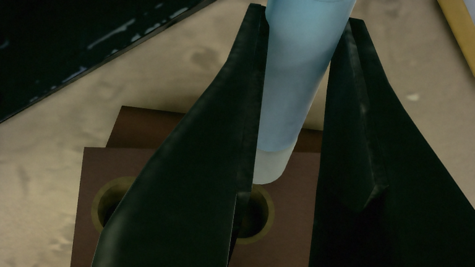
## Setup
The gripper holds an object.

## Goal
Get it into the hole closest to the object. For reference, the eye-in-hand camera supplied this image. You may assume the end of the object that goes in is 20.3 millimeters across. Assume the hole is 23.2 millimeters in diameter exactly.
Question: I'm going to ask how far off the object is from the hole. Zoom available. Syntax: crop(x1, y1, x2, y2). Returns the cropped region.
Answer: crop(120, 7, 380, 267)
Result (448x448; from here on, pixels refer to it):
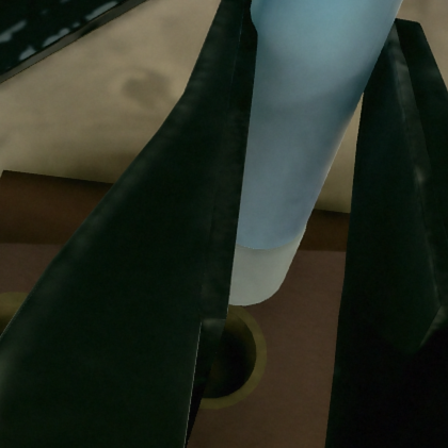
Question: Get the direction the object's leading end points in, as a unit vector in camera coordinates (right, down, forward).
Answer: [-0.12, 0.51, 0.85]
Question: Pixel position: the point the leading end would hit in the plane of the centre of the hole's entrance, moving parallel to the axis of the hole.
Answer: (220, 312)
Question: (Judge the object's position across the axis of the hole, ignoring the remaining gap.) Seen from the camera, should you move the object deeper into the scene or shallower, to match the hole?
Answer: Shallower
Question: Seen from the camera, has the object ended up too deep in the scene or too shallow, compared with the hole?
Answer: Too deep
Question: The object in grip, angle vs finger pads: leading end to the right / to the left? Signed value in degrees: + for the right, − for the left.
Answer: 1
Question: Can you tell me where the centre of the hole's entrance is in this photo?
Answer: (208, 350)
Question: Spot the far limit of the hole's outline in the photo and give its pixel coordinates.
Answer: (224, 307)
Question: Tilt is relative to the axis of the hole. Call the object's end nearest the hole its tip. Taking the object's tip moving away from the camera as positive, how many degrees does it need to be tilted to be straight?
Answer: 5°
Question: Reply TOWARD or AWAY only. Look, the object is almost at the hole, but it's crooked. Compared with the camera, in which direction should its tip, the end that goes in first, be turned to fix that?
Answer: AWAY
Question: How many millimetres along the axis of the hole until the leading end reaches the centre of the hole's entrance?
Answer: 29.3 mm
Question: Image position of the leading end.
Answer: (237, 266)
